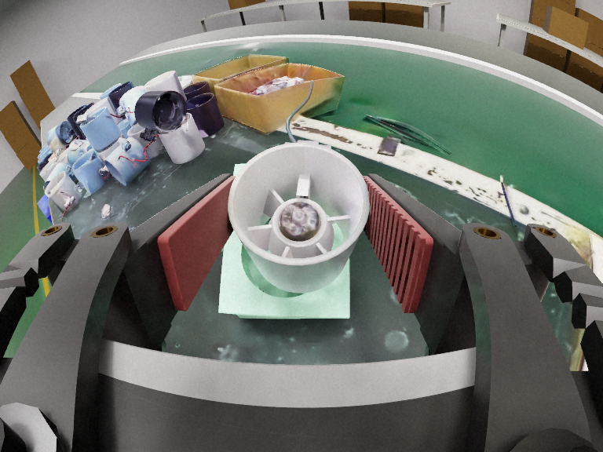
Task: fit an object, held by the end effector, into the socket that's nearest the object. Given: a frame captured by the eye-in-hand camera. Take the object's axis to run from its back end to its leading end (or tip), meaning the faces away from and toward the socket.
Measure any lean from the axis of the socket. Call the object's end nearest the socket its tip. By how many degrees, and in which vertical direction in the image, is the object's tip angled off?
6° down
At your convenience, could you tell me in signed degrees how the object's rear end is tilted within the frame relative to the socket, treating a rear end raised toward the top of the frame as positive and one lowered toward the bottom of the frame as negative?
+6°
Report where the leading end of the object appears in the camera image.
[300, 245]
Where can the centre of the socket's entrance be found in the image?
[285, 252]
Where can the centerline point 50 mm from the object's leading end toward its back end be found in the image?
[298, 201]
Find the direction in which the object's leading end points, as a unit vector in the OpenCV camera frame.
[0.01, 0.42, 0.91]
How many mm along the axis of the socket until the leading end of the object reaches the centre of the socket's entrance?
Can't tell exactly when looking along the axis: probably 12 to 30 mm. A side view would help.
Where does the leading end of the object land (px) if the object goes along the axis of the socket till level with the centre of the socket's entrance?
[301, 251]
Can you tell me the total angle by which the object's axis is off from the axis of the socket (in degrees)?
6°
